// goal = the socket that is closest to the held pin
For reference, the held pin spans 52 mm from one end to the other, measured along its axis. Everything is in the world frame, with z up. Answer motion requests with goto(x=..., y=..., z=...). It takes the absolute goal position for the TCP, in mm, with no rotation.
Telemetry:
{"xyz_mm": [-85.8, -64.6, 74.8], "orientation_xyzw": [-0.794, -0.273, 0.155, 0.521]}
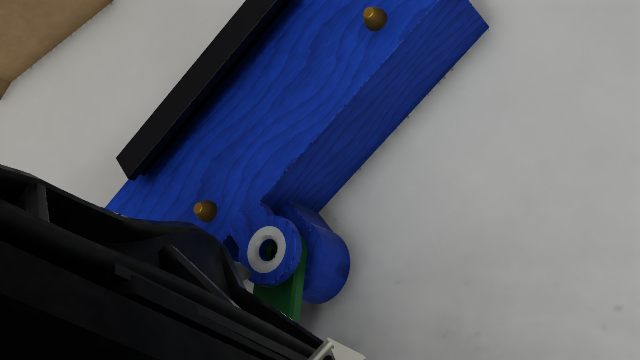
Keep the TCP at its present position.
goto(x=-85.8, y=-64.6, z=74.8)
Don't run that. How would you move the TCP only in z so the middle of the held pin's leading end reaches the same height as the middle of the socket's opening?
goto(x=-85.8, y=-64.6, z=72.0)
